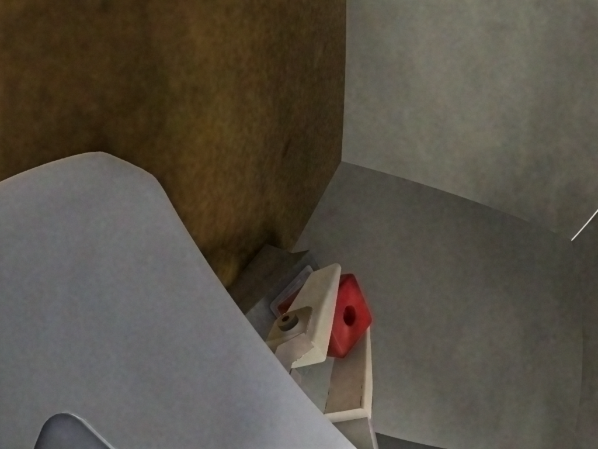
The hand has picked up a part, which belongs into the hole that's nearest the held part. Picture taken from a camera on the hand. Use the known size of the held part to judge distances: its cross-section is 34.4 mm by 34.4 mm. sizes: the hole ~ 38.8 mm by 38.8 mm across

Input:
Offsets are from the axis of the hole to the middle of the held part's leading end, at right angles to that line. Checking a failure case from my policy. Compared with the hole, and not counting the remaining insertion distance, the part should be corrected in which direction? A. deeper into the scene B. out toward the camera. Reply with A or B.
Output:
A
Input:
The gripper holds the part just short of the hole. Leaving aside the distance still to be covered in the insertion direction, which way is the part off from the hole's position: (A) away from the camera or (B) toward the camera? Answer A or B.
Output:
B
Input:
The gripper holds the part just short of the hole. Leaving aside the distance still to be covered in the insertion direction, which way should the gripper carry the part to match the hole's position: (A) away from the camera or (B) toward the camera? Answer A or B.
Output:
A
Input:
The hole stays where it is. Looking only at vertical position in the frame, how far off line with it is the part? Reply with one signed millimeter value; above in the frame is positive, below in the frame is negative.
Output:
-3.6 mm
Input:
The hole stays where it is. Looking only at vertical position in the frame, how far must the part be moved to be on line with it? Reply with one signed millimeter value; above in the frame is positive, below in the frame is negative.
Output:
+3.6 mm
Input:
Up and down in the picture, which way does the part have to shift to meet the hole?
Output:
Up
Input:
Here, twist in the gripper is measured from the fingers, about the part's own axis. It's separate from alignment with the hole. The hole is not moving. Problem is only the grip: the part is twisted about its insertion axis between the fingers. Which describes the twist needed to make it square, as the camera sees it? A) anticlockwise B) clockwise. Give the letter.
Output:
A
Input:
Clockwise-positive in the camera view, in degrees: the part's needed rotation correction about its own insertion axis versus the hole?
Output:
-8°
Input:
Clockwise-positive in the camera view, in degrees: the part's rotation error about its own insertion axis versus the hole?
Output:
8°
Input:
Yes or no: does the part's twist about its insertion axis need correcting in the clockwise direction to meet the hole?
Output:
No
